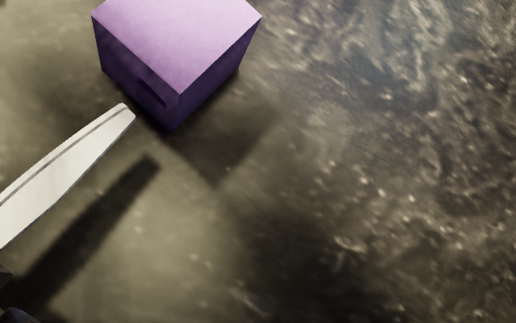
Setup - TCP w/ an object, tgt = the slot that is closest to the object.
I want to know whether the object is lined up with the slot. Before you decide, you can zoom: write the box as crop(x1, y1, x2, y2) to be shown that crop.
crop(0, 10, 200, 210)
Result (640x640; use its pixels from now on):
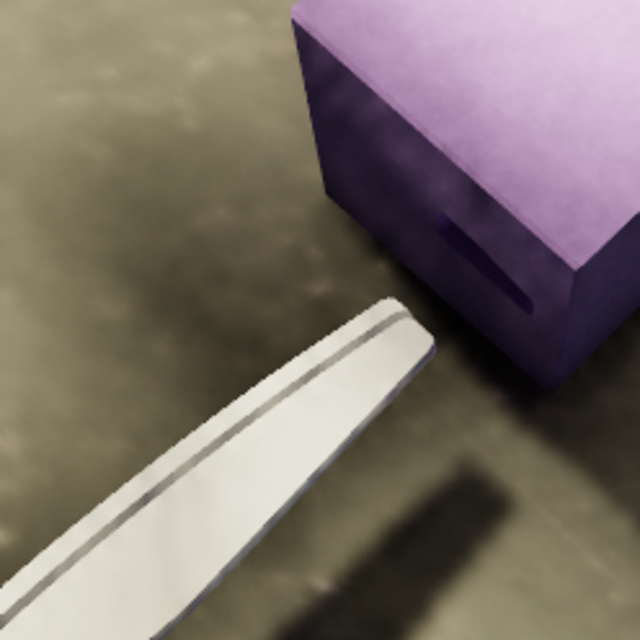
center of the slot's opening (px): x=484, y=263
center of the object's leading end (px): x=414, y=321
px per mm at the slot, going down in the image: 10.2
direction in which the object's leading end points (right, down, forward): [0.61, -0.68, 0.41]
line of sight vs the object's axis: 73.0°
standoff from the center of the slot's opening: 9.5 mm
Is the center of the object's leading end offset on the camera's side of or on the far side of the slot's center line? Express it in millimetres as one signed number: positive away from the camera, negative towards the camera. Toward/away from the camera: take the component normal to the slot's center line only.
0.5
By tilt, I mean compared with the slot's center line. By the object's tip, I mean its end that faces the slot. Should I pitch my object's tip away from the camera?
No.
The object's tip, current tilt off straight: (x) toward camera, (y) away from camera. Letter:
y
